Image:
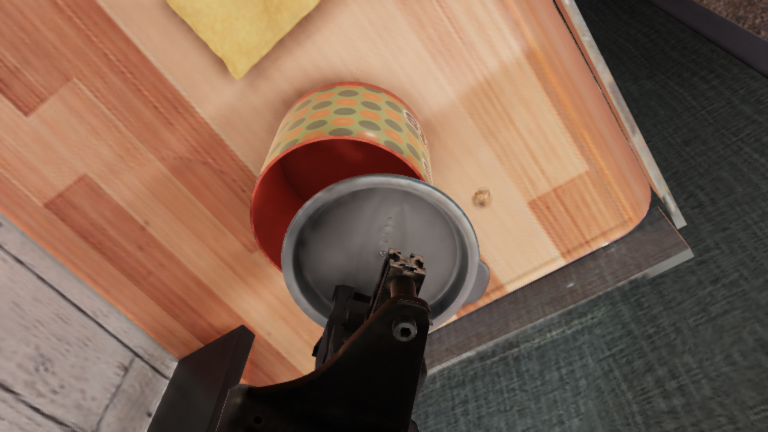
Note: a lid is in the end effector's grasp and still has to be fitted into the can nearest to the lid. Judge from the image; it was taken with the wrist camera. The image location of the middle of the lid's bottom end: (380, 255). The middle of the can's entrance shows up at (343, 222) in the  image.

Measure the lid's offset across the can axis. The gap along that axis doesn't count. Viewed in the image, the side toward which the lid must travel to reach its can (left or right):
Left

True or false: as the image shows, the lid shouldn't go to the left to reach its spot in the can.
False

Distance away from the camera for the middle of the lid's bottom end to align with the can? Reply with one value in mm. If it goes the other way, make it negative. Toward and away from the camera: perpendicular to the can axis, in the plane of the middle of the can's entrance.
-9.6

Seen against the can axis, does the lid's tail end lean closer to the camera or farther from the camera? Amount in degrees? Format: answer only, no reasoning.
3° closer

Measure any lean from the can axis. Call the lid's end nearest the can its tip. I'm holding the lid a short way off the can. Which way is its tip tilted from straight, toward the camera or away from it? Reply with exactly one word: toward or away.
away

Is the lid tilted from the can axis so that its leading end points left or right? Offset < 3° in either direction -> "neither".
neither

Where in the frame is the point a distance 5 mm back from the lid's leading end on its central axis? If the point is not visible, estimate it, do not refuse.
(380, 263)

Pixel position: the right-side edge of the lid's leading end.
(460, 261)

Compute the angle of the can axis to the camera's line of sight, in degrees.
32

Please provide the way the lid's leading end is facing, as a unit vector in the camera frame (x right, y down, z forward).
[-0.01, -0.47, 0.88]

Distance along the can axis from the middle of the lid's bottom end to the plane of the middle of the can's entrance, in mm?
4.4 mm

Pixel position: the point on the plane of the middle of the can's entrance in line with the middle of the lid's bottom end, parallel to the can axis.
(380, 248)

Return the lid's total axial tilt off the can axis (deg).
4
